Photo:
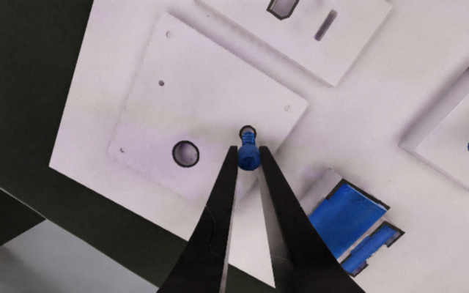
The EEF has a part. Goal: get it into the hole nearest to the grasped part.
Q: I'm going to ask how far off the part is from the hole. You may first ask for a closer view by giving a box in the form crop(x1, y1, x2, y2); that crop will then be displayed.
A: crop(200, 100, 300, 200)
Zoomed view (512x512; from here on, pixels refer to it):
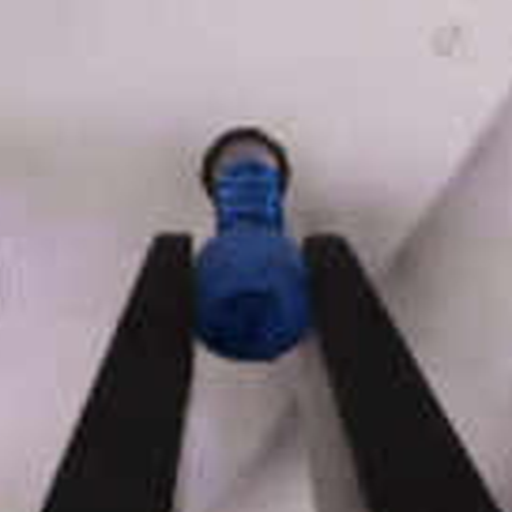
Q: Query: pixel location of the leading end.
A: (248, 185)
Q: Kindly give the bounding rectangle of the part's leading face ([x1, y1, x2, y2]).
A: [216, 157, 280, 212]
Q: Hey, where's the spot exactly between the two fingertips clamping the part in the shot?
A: (236, 255)
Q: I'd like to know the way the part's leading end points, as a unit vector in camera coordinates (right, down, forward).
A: [0.06, -0.53, 0.85]
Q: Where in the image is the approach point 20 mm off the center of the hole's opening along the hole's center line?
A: (244, 206)
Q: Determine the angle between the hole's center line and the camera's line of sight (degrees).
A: 11
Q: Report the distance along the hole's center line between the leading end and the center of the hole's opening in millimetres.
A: Can't tell exactly from nearly end-on: probably 3 to 16 mm. A look from the side would help.
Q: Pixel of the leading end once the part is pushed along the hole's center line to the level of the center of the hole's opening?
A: (248, 174)
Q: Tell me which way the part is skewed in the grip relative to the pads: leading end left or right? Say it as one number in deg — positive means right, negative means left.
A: 3
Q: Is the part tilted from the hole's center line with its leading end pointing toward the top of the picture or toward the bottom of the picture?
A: up
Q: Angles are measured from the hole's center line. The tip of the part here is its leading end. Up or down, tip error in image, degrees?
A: Up 17°
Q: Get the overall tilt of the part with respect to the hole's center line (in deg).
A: 17
